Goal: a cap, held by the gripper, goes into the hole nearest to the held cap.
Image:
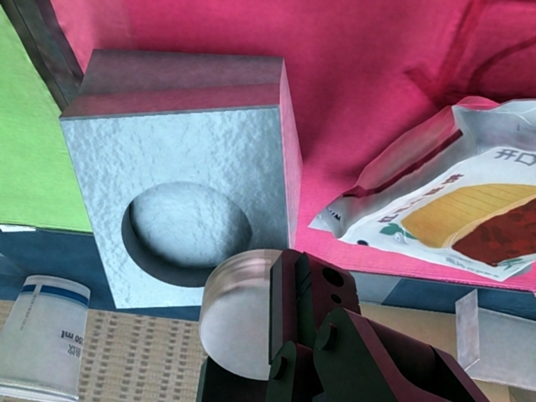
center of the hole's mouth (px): [187, 237]
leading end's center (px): [267, 299]
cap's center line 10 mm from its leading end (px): [266, 321]
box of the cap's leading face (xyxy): [203, 248, 331, 344]
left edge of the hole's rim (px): [121, 228]
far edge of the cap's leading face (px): [258, 343]
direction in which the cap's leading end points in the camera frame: [0.03, -0.53, 0.85]
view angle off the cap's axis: 42 degrees
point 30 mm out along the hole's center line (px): [170, 303]
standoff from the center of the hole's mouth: 10 mm
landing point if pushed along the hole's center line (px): [268, 278]

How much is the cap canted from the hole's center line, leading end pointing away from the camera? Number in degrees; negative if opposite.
1

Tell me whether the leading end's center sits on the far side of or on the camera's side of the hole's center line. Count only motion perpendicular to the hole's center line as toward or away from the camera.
far side

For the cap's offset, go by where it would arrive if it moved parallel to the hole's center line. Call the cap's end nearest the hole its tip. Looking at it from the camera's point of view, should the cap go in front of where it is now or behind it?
front

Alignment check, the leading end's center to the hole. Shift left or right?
left

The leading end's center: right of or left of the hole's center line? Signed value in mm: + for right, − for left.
28
